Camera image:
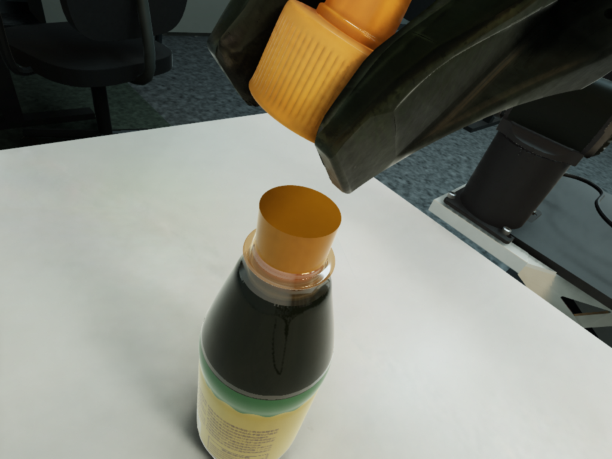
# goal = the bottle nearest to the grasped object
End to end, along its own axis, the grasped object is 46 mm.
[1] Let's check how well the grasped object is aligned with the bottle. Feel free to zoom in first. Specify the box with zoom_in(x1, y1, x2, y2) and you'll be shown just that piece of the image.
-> zoom_in(120, 10, 490, 380)
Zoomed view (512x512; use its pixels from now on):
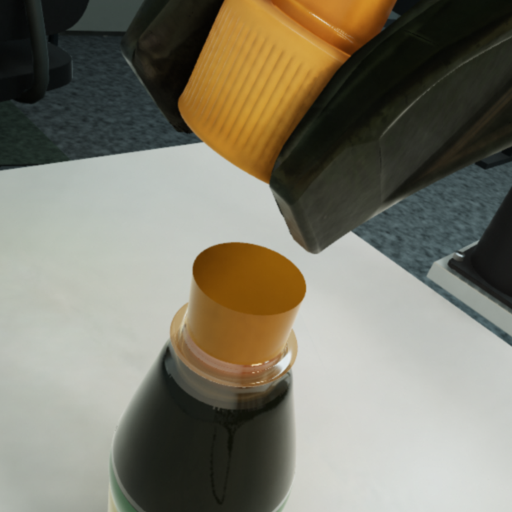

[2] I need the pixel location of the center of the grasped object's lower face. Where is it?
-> (259, 146)

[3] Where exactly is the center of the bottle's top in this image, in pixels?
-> (250, 275)

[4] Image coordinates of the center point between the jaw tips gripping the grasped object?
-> (216, 145)

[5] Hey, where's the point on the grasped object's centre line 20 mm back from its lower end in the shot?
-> (321, 32)

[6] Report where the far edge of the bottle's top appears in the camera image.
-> (256, 244)

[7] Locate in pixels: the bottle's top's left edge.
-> (193, 262)

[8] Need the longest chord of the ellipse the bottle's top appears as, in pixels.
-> 115 px

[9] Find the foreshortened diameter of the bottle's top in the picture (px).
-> 68 px

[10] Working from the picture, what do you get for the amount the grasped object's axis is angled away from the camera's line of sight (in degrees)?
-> 74°

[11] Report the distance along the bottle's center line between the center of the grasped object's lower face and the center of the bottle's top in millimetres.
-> 30.2 mm

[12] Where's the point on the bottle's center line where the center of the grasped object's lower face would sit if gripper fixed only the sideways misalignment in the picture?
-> (283, 144)

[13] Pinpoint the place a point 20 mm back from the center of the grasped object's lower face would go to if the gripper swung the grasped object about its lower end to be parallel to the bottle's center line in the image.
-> (287, 19)

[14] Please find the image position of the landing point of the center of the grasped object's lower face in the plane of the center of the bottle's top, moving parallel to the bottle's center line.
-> (229, 280)

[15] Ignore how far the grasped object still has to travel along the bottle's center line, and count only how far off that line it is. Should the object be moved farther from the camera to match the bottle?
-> Yes

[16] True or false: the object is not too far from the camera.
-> True

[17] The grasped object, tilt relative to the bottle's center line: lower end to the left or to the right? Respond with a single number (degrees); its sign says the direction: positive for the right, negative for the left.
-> -16

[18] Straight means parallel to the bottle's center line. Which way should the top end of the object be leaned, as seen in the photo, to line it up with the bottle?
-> Left

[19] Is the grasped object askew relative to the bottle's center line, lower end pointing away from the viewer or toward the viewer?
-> Toward

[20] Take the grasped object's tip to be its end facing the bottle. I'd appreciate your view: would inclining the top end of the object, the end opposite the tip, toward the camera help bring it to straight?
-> Yes
